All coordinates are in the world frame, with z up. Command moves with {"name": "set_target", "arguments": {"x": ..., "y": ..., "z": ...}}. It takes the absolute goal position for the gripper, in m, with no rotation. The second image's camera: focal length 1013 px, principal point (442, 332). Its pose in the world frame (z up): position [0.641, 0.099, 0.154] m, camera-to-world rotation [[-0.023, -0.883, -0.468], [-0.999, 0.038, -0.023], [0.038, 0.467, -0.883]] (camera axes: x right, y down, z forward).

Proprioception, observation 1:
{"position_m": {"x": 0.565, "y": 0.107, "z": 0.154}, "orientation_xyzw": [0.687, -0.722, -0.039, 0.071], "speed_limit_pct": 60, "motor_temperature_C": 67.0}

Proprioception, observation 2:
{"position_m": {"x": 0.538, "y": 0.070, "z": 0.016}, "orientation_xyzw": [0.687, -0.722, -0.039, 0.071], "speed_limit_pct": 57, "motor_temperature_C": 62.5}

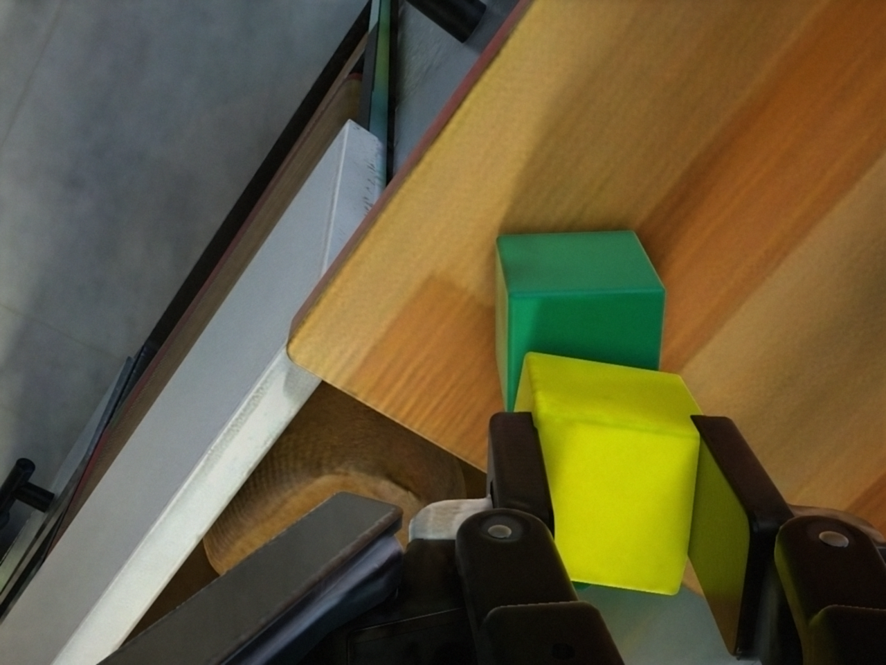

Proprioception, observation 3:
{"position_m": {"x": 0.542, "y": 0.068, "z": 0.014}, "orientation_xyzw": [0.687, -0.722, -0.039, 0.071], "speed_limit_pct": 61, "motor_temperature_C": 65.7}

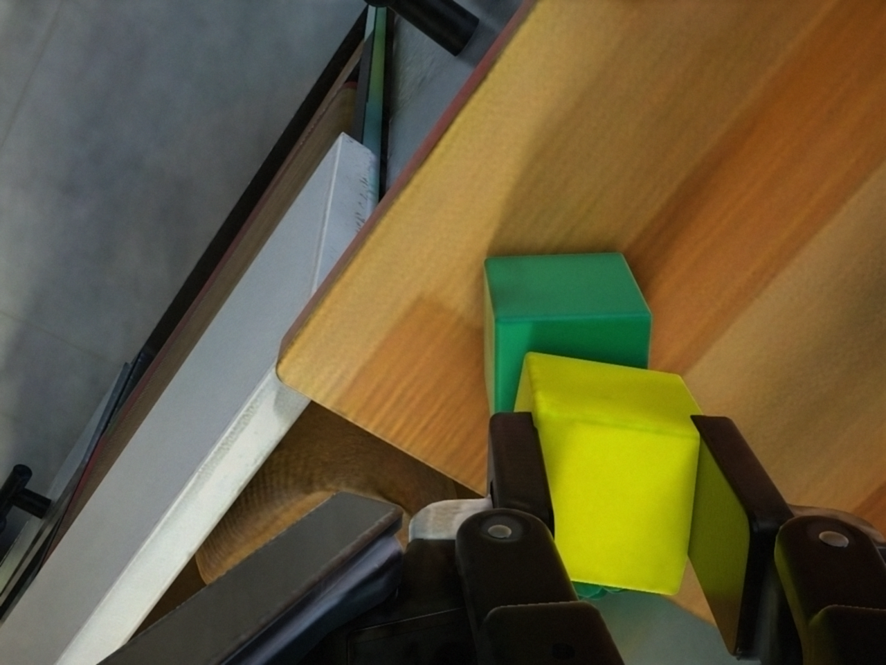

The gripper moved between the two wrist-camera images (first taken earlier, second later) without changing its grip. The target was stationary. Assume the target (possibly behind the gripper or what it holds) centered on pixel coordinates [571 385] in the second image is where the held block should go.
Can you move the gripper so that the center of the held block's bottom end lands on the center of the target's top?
{"name": "set_target", "arguments": {"x": 0.549, "y": 0.070, "z": 0.008}}
